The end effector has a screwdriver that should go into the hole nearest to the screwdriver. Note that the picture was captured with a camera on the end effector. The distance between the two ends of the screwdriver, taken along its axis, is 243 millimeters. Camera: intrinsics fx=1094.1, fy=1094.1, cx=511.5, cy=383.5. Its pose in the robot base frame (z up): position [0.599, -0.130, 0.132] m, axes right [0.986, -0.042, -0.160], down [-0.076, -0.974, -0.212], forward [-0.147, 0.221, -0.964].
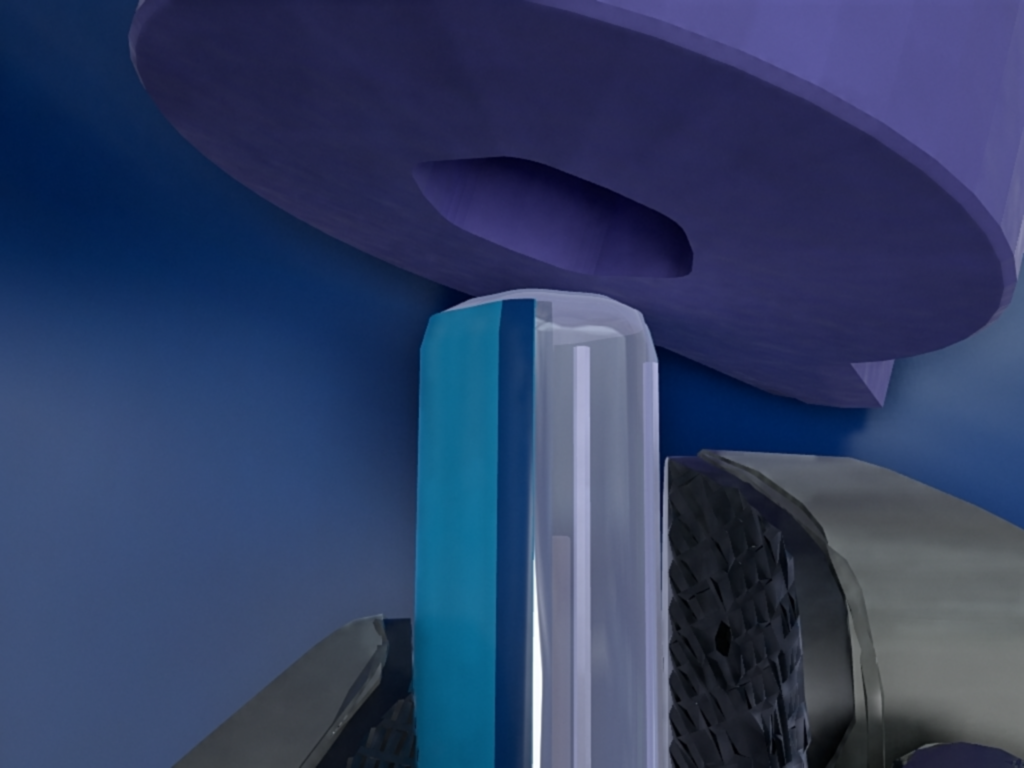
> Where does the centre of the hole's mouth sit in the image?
[554, 223]

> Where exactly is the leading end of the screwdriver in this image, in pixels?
[541, 304]

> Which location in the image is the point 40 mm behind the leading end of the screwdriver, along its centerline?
[540, 737]

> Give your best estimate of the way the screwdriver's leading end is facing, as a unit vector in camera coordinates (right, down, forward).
[0.01, -0.99, 0.16]

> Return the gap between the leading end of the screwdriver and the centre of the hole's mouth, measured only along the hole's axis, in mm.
3.3 mm

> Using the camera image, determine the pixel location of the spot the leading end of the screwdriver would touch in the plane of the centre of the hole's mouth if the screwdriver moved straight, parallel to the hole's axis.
[551, 272]

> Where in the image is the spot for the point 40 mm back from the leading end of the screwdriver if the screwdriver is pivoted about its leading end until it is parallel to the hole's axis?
[416, 719]

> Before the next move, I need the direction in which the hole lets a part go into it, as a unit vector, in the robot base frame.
[0.33, 0.94, 0.00]

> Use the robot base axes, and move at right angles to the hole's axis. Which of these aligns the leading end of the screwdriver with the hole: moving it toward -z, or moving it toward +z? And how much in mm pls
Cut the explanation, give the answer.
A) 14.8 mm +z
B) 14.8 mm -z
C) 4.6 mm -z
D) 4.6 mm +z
A

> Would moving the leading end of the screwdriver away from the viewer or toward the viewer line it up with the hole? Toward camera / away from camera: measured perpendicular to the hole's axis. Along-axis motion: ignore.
Toward

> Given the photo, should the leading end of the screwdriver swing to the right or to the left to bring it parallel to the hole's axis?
Right

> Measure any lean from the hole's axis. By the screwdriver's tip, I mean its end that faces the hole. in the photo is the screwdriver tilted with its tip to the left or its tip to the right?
left

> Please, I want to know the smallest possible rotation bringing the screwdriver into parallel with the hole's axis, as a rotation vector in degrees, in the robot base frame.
[-3, 1, -16]

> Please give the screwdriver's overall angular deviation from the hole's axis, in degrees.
16 deg
